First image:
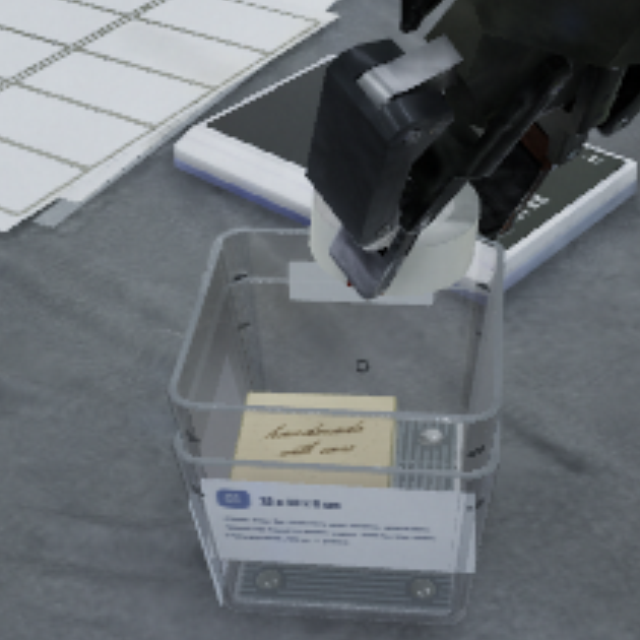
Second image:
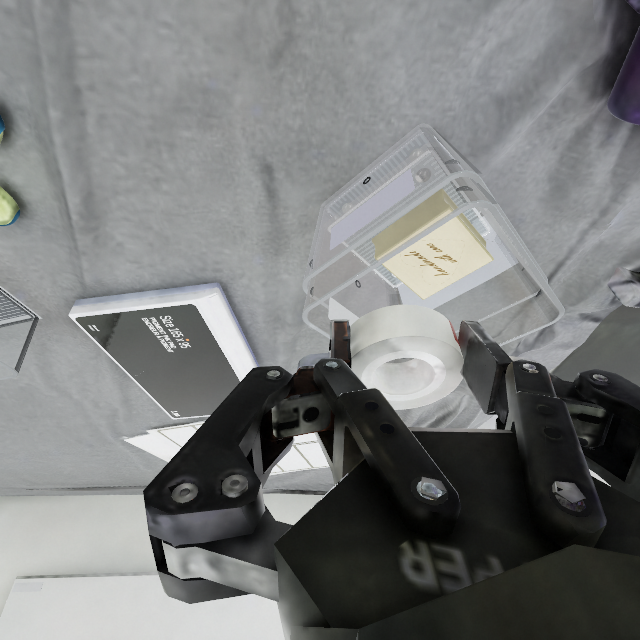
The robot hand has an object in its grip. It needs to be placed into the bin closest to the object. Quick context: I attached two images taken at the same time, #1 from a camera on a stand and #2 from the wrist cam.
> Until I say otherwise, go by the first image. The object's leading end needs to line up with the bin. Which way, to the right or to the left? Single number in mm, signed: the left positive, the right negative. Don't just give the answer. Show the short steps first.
Leading end at (391,246), bin at (346,314)
Gap along the axis ≈ 16.1 mm
Pushed straight in, it lands at (392,288)
Its miss has a component of 46.2 px to the right
Scale that way ≈ 3.08 px/mm
Offset = 46.2 / 3.08 = 15.0 mm
Answer: 15.0
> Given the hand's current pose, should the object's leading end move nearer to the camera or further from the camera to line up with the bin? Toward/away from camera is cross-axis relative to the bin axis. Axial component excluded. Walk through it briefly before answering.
The first image: leading end at (391,246), bin at (346,314)
The second image: leading end at (397,344), bin at (434,316)
Let g be the gap along the axis, d the offset away from the first image's camera, and s the offset to the right in the first image
s ≈ 15.0 mm
In the first image it looks 21.4 mm out along the axis: 0.82 g + 0.58 d - 0.01 s = 21.4
In the second image it looks -19.7 mm across the axis (right is positive): -0.89 d - 0.45 s = -19.7
Solving: g = 16.0 mm, d = 14.6 mm
Answer: Nearer
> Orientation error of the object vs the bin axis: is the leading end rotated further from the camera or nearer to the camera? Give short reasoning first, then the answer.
Leading end at (391,246)
10 mm back along its center line: (394,221)
If it were straight, that would be at (391,220)
The difference has a component of 0.8 px nearer to the camera
At about 1.65 px/mm, that's 0.8 / 1.65 = 0.5 mm
Its tail end leans asin(0.5 / 10) = 3° that way, so its leading end points further from the camera
Answer: Further
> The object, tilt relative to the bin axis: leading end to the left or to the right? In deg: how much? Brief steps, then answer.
Leading end at (391,246)
10 mm back along its center line: (394,221)
If it were straight, that would be at (391,220)
The difference has a component of 2.9 px to the right
At about 3.12 px/mm, that's 2.9 / 3.12 = 0.9 mm
Its tail end leans asin(0.9 / 10) = 5° that way, so its leading end points to the left
Answer: Left, 5°
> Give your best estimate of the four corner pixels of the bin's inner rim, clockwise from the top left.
(225,230), (498,239), (492,416), (171,401)
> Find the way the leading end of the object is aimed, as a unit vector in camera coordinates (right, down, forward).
[-0.06, 0.85, 0.52]
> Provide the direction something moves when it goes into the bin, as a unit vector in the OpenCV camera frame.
[0.03, 0.88, 0.47]
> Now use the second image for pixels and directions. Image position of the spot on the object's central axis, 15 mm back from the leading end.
(401,370)
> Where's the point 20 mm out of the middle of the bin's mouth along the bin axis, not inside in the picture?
(443,349)
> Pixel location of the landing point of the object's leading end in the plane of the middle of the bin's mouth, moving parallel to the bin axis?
(392,318)
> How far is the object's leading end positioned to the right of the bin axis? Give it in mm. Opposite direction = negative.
-20.1
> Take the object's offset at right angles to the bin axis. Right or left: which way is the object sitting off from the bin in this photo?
left
